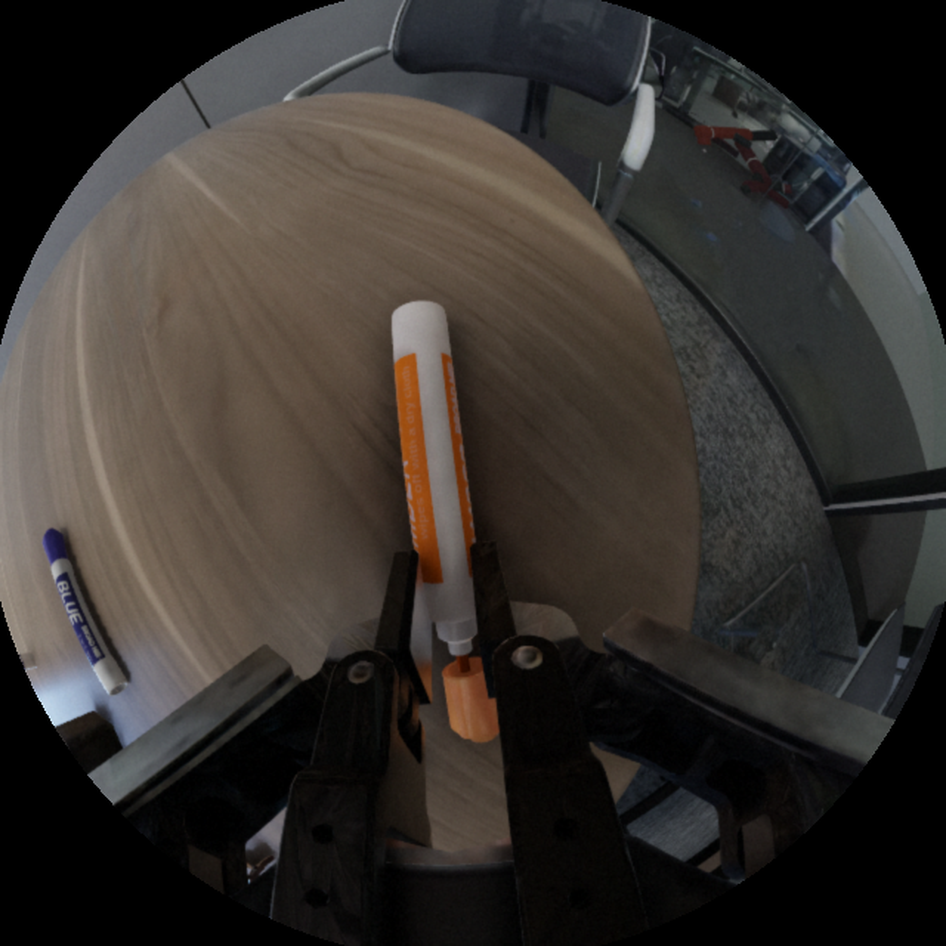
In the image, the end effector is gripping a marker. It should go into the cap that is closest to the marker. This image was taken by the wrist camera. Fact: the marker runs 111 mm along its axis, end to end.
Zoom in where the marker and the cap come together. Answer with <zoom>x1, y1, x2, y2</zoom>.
<zoom>390, 560, 540, 710</zoom>
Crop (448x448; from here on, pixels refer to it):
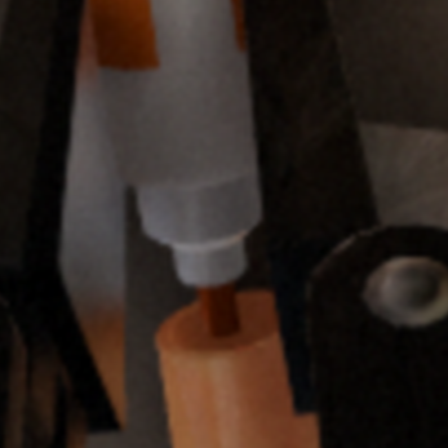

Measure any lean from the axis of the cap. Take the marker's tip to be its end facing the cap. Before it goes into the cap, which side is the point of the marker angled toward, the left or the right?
It's angled toward the left.

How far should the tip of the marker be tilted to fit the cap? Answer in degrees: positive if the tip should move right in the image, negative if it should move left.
+4°

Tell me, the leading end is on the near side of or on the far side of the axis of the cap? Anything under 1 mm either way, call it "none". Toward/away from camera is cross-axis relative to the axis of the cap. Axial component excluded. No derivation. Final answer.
Near side

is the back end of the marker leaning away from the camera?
no

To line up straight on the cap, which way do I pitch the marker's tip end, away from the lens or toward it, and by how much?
Toward the lens, 4°

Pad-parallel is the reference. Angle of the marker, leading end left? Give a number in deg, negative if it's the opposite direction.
0
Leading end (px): [221, 329]
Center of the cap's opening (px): [229, 321]
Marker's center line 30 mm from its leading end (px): [178, 56]
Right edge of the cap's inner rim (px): [289, 308]
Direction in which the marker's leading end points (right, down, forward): [0.13, 0.99, -0.07]
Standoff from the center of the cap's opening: 0.0007 m
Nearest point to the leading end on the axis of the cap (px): [227, 316]
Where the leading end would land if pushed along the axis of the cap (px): [223, 334]
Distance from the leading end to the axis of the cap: 0.0031 m
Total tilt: 5°
